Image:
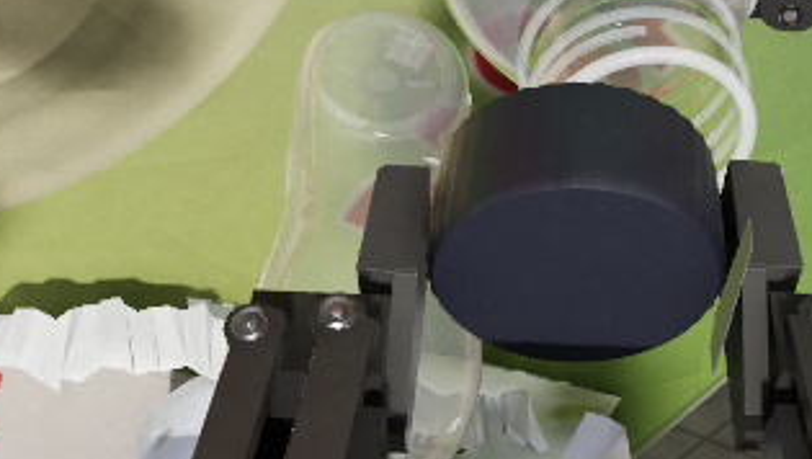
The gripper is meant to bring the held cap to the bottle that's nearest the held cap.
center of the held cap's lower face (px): (575, 185)
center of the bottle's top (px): (646, 145)
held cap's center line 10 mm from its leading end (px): (575, 238)
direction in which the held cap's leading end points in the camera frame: [0.02, -0.76, 0.65]
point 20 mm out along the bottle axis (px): (666, 239)
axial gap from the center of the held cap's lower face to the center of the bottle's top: 0.008 m
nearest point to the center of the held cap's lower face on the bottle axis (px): (653, 178)
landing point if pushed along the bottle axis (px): (571, 151)

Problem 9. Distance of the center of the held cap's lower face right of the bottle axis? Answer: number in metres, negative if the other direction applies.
-0.011

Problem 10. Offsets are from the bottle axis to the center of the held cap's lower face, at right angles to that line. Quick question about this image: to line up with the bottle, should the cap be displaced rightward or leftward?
It should be displaced rightward.

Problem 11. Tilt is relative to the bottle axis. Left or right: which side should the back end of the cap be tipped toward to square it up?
Right

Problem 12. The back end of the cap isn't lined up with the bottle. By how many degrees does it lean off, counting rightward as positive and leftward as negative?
-6°

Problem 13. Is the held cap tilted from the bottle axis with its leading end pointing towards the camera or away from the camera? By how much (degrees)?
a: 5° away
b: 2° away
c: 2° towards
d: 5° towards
d

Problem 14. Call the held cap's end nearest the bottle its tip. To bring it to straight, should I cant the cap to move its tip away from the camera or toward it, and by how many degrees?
Tip away from the camera, 5°
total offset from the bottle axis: 0.011 m
